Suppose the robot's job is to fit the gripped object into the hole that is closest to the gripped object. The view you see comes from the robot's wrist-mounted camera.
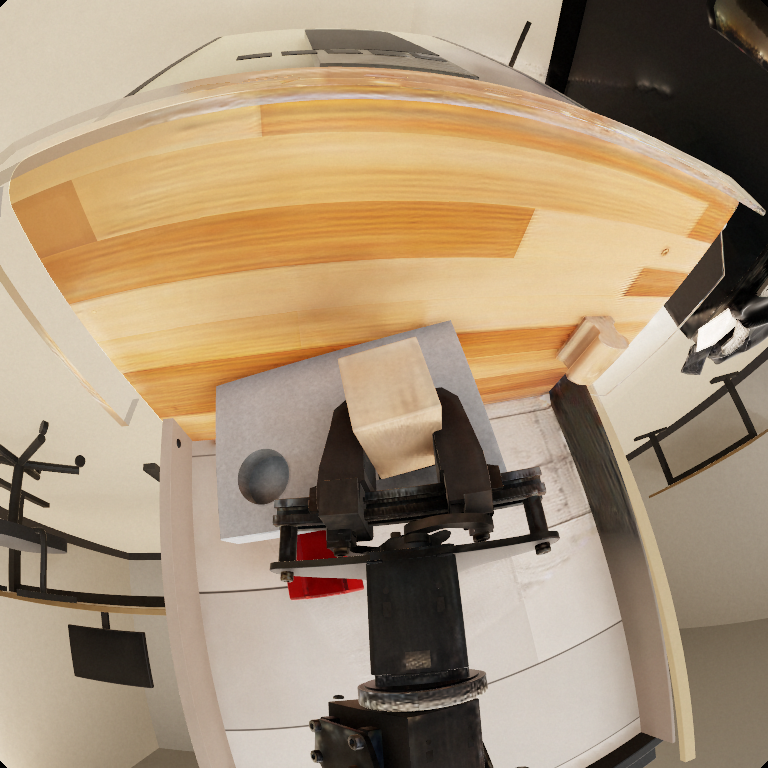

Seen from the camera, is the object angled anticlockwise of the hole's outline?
Yes
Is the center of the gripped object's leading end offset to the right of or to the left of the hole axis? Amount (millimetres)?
2 mm right
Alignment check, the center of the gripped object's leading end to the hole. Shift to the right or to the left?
Left
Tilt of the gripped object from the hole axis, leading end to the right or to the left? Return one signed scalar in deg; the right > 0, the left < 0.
-1
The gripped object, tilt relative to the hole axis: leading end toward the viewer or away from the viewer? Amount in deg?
0°
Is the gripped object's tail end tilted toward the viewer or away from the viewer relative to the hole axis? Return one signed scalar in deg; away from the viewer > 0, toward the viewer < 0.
0
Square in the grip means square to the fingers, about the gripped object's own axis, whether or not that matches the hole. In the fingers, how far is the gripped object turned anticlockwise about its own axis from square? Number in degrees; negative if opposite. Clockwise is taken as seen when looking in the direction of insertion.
9
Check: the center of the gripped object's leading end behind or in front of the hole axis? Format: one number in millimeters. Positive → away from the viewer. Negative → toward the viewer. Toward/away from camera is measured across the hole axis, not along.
-2
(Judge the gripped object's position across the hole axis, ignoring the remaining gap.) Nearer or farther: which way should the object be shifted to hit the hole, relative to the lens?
Farther
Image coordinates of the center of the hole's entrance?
[399, 443]
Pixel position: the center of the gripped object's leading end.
[403, 443]
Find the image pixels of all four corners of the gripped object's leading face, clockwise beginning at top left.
[367, 424], [424, 408], [441, 462], [381, 479]
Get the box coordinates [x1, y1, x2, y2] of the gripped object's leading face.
[367, 408, 441, 479]
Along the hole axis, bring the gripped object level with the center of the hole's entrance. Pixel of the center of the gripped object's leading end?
[404, 445]
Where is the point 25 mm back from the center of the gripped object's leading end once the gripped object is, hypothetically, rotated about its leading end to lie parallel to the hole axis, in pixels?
[397, 423]
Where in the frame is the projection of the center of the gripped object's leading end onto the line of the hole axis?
[399, 441]
